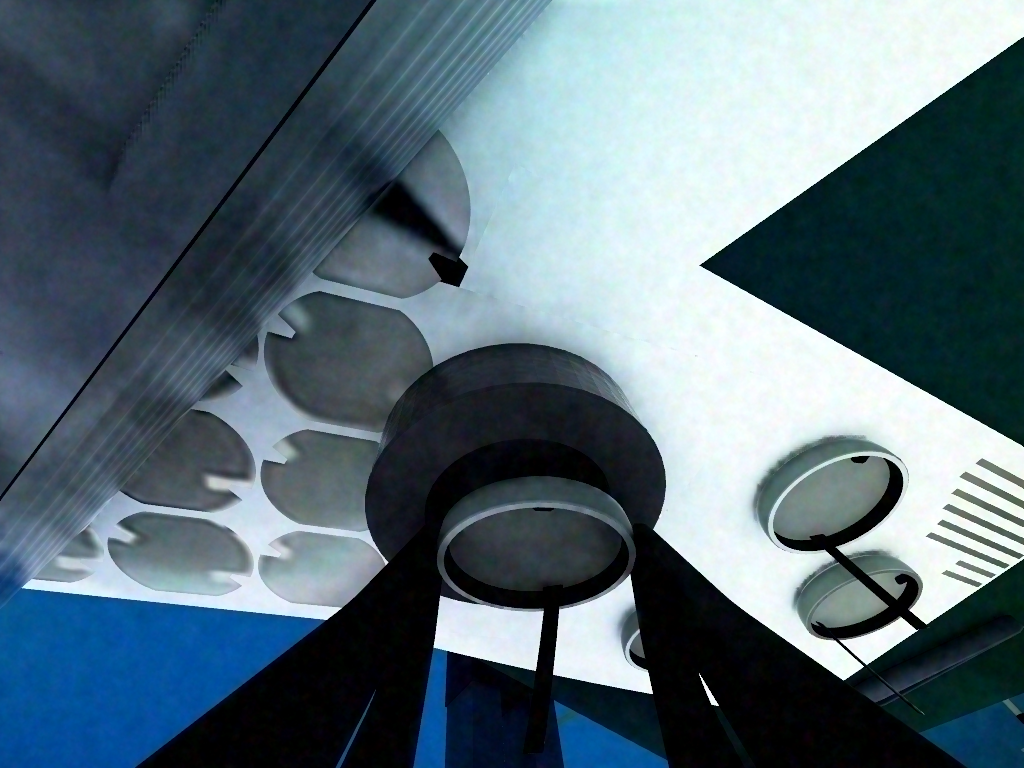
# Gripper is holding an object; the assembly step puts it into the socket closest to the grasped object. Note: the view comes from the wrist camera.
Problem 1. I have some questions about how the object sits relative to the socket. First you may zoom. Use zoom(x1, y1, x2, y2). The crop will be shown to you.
zoom(200, 238, 730, 768)
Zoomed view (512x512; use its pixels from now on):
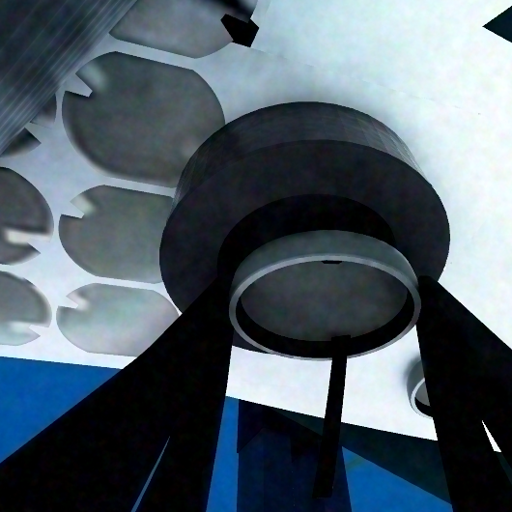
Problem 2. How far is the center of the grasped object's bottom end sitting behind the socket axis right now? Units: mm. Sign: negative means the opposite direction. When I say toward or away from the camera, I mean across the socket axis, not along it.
0.4
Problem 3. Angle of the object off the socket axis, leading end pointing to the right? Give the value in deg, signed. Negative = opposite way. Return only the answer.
5
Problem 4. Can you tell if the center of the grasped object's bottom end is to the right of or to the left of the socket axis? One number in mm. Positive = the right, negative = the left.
3.1
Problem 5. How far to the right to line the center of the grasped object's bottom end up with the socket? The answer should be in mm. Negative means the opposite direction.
-3.1
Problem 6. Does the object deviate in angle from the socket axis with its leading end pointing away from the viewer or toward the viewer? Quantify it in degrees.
toward, 7°
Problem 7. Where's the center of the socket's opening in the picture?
(308, 267)
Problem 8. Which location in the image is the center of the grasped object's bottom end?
(322, 283)
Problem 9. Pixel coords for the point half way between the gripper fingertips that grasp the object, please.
(323, 293)
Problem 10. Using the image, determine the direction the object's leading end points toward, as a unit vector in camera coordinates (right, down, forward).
[-0.01, -0.60, 0.80]
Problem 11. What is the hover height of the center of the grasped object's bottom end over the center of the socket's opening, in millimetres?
6.1 mm
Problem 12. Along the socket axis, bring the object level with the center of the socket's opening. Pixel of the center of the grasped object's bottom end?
(319, 266)
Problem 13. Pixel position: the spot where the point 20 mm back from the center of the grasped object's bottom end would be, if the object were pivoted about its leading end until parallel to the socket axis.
(334, 354)
